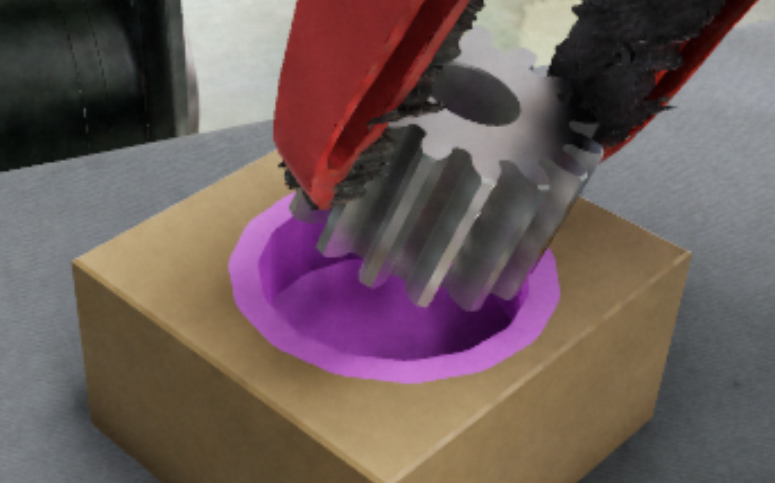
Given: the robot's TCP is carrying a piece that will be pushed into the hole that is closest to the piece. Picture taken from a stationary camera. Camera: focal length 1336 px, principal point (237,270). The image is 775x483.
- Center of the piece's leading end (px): (409,217)
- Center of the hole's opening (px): (392,269)
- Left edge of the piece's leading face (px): (283,175)
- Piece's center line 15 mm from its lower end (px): (445,144)
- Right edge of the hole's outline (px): (530,278)
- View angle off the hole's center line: 51.4°
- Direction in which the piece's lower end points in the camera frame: [-0.29, 0.71, 0.64]
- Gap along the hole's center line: 10.0 mm
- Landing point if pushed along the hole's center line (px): (405,265)
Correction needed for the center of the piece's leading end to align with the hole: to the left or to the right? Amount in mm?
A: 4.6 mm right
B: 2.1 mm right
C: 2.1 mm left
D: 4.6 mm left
C
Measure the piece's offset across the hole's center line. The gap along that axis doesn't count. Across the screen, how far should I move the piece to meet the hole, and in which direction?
2.1 mm to the left
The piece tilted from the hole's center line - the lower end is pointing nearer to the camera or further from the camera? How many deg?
Further, 0.8°
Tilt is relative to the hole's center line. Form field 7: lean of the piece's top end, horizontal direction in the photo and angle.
Right, 18.1°
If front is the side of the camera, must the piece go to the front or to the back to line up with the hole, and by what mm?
To the front, 1.1 mm.
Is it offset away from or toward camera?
Away
